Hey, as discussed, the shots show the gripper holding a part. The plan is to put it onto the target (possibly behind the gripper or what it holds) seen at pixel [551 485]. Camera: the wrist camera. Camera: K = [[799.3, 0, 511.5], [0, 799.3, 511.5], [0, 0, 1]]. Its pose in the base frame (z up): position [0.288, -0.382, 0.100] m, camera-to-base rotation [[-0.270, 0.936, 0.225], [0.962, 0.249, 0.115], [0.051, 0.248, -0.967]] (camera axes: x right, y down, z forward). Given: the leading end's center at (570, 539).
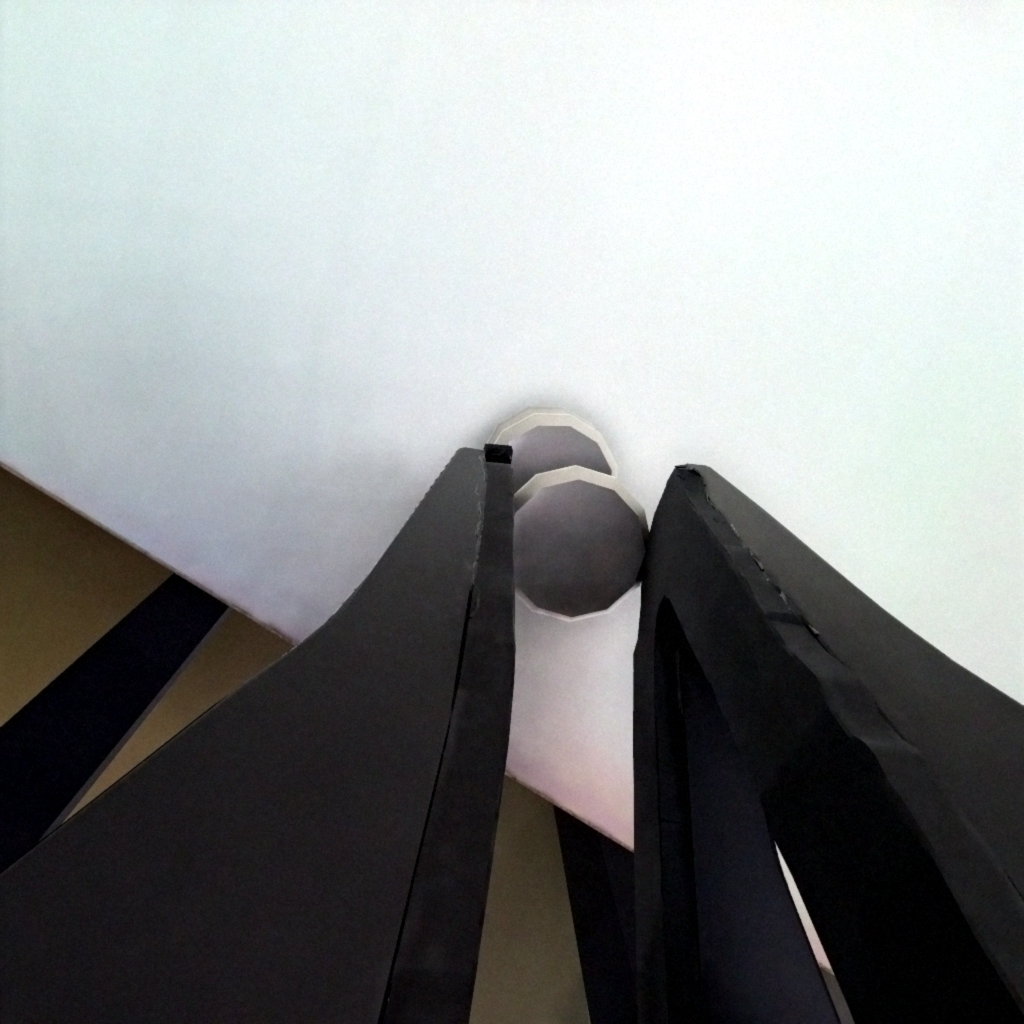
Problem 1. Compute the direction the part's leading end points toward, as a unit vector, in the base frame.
[0.06, 0.04, -1.00]
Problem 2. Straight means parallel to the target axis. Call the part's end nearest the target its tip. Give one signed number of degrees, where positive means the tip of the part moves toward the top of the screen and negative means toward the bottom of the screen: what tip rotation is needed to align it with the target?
4
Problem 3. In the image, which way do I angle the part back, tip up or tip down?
Tip up
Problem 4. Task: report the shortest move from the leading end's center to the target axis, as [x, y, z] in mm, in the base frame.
[-3.5, -2.2, 0.0]
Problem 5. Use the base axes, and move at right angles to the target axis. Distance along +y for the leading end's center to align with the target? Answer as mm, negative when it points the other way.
-2.2
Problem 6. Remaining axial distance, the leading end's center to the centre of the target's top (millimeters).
Unclear from nearly end-on: about 0 to 11 mm. A side view would help.
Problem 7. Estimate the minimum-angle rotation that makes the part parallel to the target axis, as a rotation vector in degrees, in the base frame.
[-2, 3, 0]
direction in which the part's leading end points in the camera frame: [-0.03, -0.18, 0.98]
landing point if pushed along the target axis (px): (561, 518)
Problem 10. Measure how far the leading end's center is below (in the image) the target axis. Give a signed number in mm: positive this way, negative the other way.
4.0
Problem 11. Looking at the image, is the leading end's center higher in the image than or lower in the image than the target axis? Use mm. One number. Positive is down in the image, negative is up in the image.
4.0
